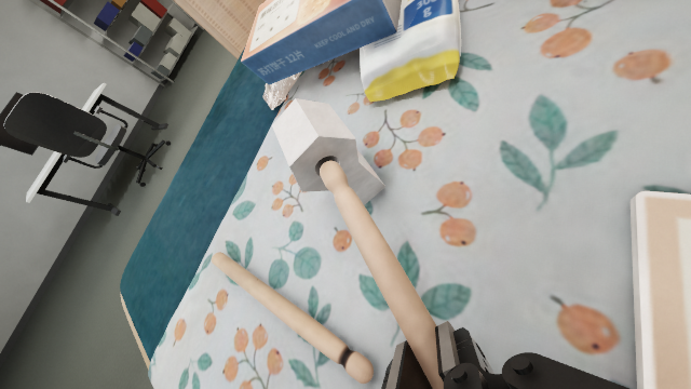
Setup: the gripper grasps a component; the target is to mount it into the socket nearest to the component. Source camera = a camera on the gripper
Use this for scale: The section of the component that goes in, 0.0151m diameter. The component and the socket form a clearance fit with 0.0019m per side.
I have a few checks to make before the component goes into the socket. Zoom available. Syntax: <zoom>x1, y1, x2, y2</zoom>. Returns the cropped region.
<zoom>260, 110, 380, 230</zoom>
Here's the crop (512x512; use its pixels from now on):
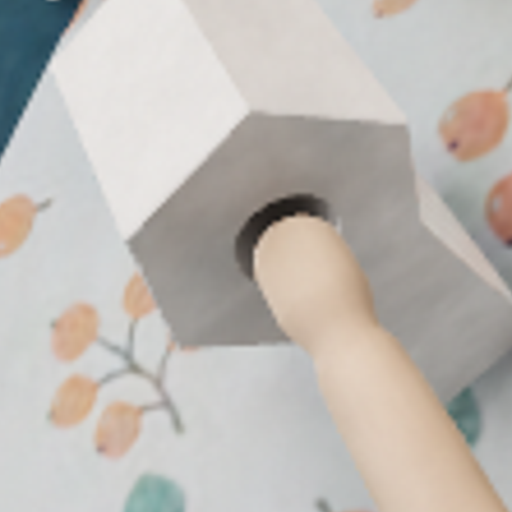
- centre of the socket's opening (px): (287, 241)
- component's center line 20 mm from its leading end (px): (338, 328)
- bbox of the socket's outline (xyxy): [233, 195, 340, 285]
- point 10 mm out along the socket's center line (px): (310, 280)
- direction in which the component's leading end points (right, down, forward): [-0.46, -0.81, 0.37]
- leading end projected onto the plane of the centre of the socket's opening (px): (270, 208)
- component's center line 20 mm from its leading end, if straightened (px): (330, 311)

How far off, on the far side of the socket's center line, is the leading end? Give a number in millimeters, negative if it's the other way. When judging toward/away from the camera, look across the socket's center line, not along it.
-8.3

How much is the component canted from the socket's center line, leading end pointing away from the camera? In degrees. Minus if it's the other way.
-15

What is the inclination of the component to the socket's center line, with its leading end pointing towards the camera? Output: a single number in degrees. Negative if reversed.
15
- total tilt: 15°
